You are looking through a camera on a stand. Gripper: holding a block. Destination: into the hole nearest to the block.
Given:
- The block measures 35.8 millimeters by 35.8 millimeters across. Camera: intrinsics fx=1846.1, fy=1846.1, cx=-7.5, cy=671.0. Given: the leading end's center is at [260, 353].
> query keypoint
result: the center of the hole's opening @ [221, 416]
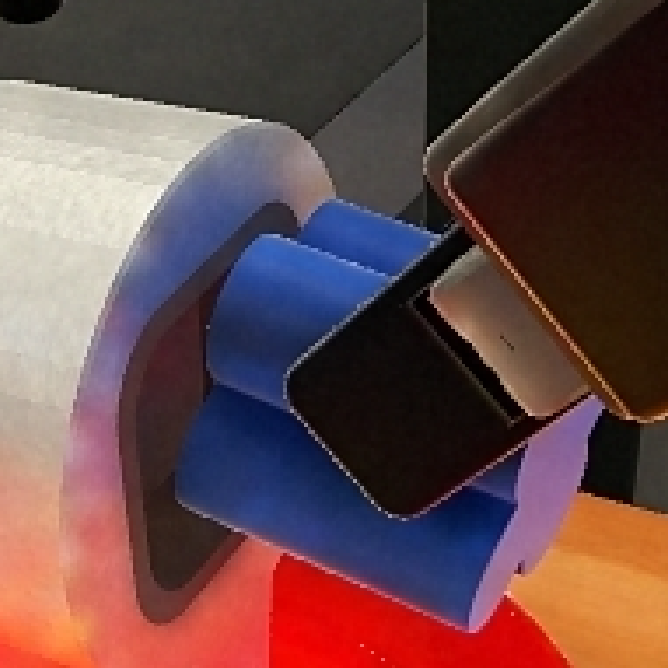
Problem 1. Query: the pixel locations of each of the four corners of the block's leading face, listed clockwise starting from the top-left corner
[224, 254], [355, 183], [289, 434], [162, 527]
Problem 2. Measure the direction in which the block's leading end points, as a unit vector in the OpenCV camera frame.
[-0.82, -0.42, 0.39]
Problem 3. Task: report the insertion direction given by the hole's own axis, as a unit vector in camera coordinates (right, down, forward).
[-0.82, -0.29, 0.50]
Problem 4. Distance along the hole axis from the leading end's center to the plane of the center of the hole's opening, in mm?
5 mm
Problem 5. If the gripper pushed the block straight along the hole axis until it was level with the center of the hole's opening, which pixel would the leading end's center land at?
[226, 345]
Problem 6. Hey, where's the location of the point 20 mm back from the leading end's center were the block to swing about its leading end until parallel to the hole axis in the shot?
[409, 388]
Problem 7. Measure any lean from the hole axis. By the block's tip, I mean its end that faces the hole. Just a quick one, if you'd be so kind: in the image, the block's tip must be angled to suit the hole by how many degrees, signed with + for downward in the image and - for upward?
+7.8°
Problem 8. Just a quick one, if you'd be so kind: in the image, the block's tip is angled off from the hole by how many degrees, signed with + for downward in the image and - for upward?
-7.8°
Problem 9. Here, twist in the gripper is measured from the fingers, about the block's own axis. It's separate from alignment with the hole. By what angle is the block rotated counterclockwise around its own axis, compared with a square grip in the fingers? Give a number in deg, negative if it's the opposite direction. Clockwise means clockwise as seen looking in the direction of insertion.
-8.2
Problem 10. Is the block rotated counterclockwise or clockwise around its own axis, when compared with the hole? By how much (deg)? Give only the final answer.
15.1 degrees clockwise
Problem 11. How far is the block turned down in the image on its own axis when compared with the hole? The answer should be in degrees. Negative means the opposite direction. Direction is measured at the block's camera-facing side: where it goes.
-15.1
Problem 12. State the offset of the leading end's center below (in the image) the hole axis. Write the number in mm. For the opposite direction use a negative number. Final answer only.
-9
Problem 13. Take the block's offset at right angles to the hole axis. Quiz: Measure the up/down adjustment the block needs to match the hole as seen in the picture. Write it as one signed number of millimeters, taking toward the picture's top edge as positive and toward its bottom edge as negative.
-9 mm
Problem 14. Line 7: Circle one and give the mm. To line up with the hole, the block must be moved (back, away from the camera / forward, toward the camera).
Back, away from the camera, 4 mm
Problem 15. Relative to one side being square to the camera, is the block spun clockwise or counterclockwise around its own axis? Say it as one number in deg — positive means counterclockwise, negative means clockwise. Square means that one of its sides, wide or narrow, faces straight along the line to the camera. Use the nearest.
+25.0
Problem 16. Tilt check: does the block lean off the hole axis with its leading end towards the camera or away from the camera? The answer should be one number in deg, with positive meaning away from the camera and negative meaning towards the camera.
-5.3
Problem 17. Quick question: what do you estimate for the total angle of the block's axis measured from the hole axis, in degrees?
9.4
